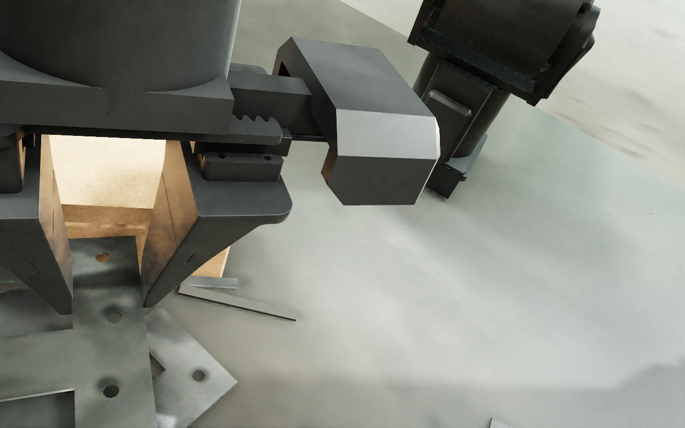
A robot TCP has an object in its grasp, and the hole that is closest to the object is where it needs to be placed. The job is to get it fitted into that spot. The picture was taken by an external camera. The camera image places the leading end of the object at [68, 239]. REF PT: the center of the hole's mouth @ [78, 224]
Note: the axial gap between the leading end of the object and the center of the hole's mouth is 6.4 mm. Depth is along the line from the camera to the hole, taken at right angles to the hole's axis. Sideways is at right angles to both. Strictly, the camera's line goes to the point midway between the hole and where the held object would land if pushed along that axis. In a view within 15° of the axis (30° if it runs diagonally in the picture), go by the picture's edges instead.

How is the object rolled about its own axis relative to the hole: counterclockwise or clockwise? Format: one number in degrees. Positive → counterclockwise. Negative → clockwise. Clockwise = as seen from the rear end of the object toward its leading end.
1

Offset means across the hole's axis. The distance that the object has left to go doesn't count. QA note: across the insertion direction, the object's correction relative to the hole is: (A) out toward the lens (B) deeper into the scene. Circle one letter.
A

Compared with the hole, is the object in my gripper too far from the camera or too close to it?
It's too far from the camera.

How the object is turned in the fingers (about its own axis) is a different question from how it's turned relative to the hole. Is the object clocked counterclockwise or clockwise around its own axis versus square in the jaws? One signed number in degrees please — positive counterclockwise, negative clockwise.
1

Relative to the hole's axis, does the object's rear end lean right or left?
Right
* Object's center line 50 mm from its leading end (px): [70, 356]
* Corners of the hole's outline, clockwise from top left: [5, 219], [145, 225], [145, 228], [6, 223]
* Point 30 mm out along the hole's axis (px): [71, 287]
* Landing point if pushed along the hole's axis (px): [70, 227]
